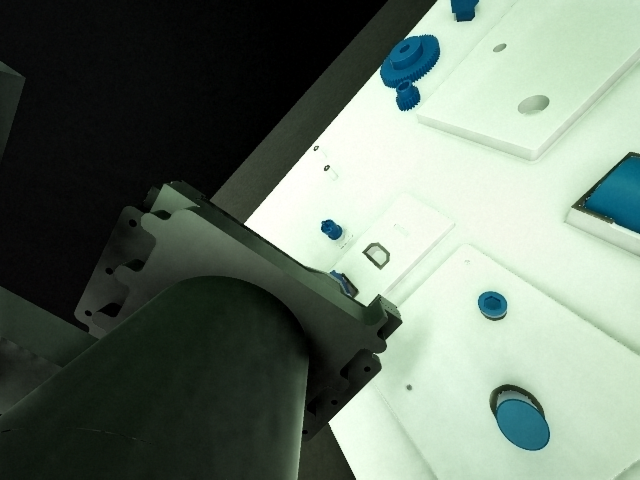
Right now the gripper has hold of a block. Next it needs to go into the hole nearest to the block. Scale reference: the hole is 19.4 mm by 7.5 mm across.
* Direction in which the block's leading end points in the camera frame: [0.57, 0.17, 0.80]
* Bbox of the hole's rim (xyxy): [336, 276, 356, 298]
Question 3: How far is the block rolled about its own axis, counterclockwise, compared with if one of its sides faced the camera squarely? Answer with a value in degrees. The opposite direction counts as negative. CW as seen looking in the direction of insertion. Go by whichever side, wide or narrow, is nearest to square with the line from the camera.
32
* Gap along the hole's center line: 6.4 mm
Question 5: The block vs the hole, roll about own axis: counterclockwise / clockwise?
Clockwise
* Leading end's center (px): (342, 285)
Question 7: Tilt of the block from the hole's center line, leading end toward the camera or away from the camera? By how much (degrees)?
Away, 4 deg
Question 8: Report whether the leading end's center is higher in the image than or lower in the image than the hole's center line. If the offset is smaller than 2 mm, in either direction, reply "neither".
neither
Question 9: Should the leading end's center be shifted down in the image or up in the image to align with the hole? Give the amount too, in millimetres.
0.0 mm
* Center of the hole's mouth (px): (346, 287)
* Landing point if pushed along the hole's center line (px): (346, 287)
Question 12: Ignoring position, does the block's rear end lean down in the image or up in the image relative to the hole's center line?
Down
